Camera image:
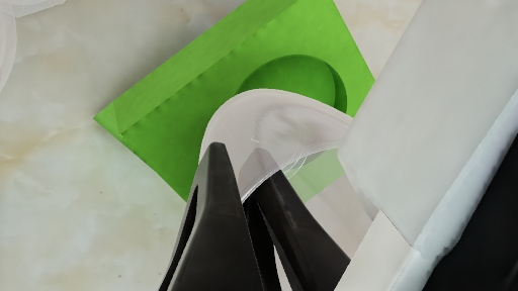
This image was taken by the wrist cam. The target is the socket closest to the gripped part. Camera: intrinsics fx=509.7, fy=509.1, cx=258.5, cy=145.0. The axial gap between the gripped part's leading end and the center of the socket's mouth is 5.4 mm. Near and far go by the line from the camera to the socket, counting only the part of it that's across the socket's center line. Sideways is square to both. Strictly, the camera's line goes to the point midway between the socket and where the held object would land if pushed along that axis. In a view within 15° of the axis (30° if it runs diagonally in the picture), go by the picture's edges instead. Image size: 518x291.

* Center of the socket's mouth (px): (289, 116)
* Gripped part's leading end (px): (257, 139)
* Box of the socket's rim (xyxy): [227, 54, 347, 171]
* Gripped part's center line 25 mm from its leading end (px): (274, 166)
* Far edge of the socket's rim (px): (318, 156)
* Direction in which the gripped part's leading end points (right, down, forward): [-0.28, -0.43, 0.86]
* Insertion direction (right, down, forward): [-0.31, -0.46, 0.83]
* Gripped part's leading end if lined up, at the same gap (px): (293, 121)
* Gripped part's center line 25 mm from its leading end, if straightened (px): (276, 168)
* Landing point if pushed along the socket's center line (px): (253, 134)
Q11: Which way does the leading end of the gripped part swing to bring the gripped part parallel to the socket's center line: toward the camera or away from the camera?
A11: Toward
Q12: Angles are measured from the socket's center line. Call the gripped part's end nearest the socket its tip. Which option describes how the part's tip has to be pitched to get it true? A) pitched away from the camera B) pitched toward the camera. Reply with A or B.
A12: B
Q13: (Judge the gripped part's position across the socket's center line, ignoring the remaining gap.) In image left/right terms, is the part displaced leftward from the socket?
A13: Yes
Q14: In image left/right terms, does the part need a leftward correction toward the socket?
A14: No
